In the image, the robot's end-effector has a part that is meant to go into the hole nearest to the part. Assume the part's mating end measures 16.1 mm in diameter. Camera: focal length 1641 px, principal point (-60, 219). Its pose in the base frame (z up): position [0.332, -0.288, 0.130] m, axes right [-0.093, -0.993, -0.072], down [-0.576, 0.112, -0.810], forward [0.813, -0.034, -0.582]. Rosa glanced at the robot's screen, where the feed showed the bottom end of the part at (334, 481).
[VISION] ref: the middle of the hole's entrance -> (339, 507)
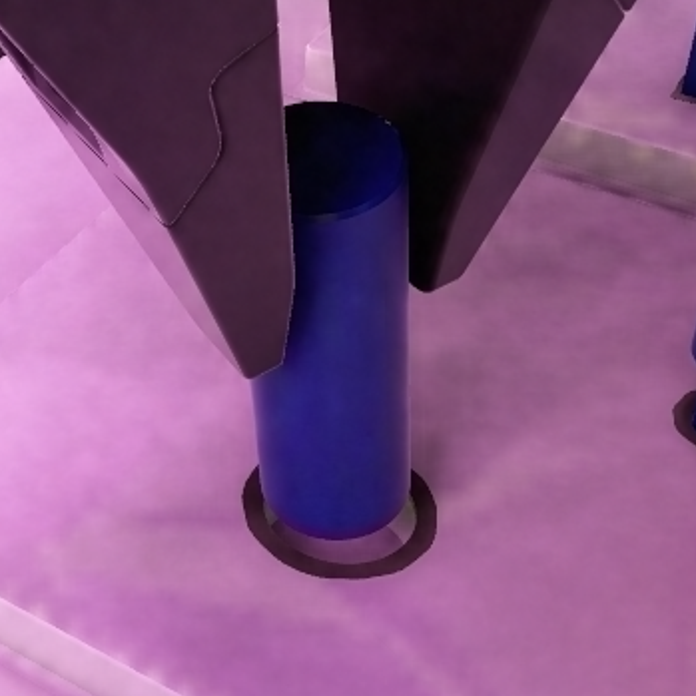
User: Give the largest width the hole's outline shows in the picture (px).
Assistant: 154 px

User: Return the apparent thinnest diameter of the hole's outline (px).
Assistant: 107 px

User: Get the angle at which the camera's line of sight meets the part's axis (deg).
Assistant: 36 degrees

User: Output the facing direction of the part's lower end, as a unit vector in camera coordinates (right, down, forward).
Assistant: [0.20, 0.70, 0.68]

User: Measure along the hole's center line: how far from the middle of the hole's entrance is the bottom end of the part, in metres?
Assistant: 0.0071 m

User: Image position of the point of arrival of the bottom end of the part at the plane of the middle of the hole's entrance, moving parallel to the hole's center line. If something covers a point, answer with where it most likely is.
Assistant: (330, 526)

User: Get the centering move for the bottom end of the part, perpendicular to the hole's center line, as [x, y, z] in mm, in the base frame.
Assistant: [2.7, -1.8, 0.0]

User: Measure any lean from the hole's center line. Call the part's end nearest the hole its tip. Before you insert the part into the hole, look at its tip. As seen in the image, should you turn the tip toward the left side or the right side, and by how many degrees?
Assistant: The left side, 5 degrees

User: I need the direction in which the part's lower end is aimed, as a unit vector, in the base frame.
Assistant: [0.13, -0.14, -0.98]

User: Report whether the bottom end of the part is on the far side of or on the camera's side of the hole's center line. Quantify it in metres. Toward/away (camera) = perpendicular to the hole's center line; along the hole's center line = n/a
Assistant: camera's side, 0.0032 m

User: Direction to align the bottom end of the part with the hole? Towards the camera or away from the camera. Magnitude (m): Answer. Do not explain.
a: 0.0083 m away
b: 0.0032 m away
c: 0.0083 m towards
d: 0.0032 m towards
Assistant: b

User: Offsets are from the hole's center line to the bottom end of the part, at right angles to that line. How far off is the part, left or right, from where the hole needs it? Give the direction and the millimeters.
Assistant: 0.8 mm left

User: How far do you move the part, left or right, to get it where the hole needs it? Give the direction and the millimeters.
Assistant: 0.8 mm right

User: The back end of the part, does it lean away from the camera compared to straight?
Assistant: No

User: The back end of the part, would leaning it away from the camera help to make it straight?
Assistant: Yes

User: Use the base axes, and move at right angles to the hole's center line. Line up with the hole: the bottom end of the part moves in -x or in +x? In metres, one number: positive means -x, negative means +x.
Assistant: -0.0027
